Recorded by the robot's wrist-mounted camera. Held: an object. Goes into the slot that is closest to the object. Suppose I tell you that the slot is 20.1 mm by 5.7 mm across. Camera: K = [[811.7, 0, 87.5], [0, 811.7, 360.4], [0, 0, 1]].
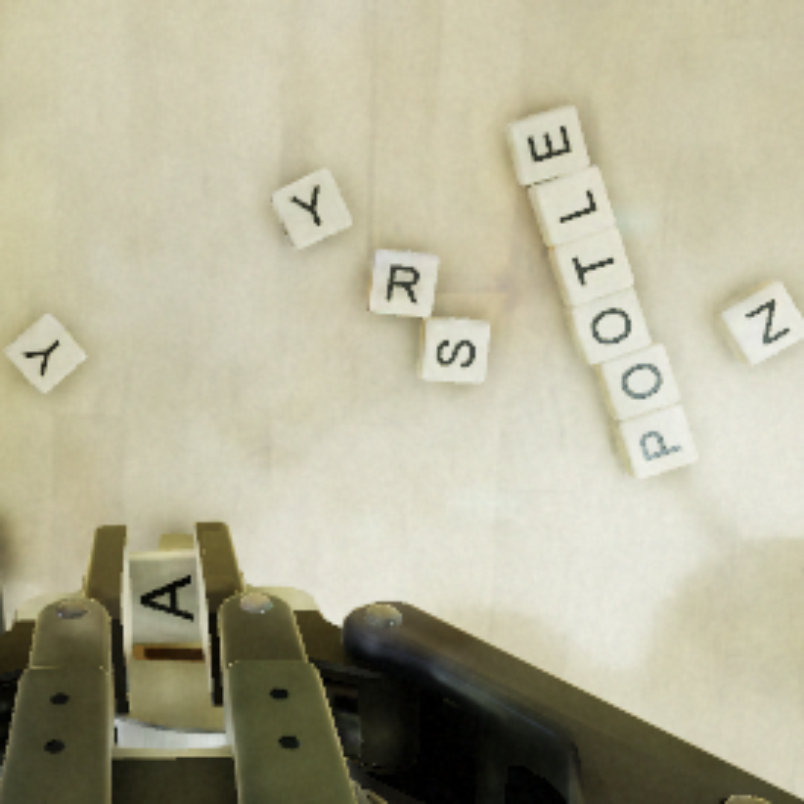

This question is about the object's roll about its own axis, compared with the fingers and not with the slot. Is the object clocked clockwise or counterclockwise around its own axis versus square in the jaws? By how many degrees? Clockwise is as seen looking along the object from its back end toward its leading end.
counterclockwise, 1°
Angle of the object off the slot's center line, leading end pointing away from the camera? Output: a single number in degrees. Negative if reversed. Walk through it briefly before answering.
Leading end at (166, 639)
10 mm back along its center line: (164, 594)
If it were straight, that would be at (166, 594)
The difference has a component of 0.3 px closer to the camera
At about 1.75 px/mm, that's 0.3 / 1.75 = 0.2 mm
Its back end leans asin(0.2 / 10) = 1° that way, so its leading end points farther from the camera
So: 1
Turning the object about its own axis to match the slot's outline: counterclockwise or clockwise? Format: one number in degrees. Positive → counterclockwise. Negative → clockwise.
-1
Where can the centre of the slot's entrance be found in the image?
(190, 654)
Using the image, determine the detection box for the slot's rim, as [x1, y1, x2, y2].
[144, 647, 238, 662]
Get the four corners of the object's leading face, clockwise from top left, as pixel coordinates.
(122, 635), (209, 633), (211, 643), (122, 645)
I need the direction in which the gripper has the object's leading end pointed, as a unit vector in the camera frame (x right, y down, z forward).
[0.06, 0.99, 0.10]
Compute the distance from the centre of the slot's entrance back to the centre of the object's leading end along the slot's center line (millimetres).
3.4 mm
